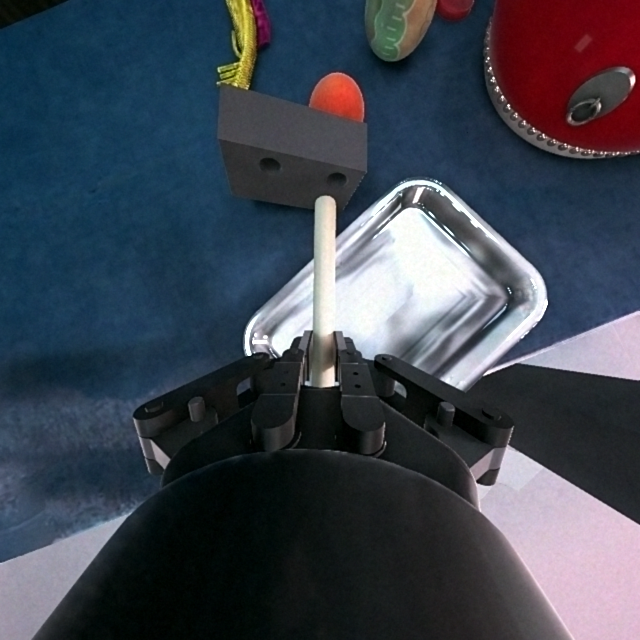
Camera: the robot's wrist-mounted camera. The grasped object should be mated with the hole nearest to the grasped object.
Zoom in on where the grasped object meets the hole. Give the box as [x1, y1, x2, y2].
[270, 120, 420, 270]
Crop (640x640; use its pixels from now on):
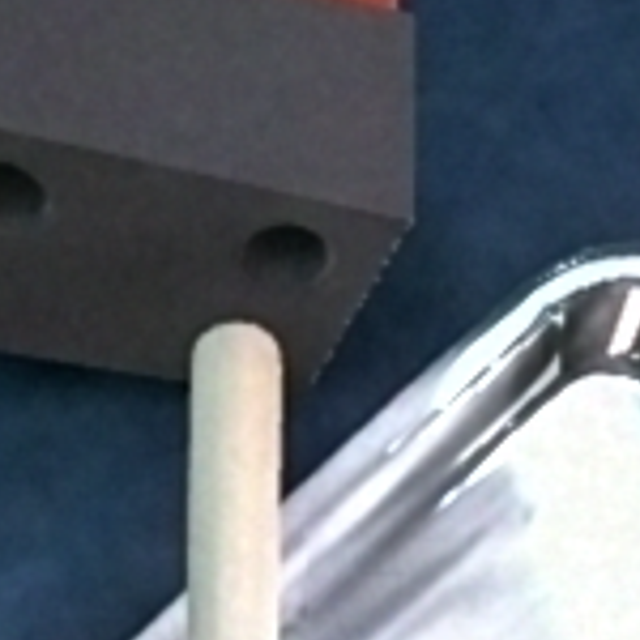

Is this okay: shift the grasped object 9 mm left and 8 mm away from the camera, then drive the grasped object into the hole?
No. That move goes the wrong way. Move the grasped object 9 mm right and 8 mm away from the camera. Then push it straight in.

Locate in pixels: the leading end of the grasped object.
(236, 343)

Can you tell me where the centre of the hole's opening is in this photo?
(283, 257)

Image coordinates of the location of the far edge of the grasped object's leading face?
(236, 368)

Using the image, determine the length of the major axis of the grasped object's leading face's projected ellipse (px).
78 px

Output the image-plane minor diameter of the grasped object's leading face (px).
51 px

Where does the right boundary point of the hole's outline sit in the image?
(328, 257)

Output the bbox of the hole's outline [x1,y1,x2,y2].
[240, 224, 328, 287]

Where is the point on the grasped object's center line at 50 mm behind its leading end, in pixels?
(232, 599)

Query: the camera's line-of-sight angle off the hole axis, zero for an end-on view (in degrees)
52°

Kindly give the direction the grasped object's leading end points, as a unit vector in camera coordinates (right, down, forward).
[0.02, -0.99, 0.10]

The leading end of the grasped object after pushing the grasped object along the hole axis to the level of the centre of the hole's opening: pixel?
(238, 228)

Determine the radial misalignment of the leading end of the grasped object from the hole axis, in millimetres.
12 mm
